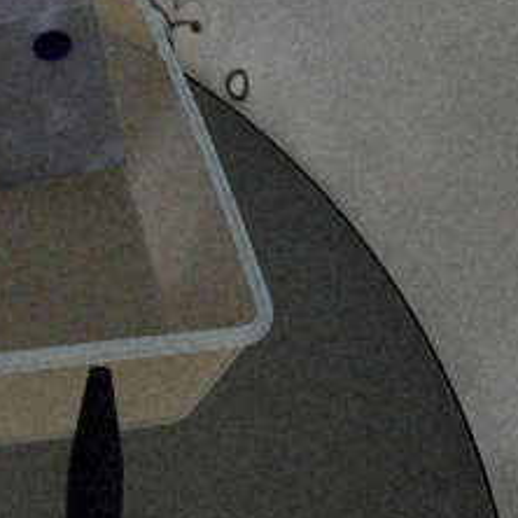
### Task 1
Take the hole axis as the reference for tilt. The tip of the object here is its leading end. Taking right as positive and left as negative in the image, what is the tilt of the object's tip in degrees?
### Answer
9°
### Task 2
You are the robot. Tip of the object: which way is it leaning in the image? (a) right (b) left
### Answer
a
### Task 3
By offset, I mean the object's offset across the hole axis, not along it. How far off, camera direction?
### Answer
2 mm too far from the camera.
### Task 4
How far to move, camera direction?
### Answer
2 mm toward the camera.
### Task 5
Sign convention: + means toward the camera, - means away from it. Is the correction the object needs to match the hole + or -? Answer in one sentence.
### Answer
The correction is +.
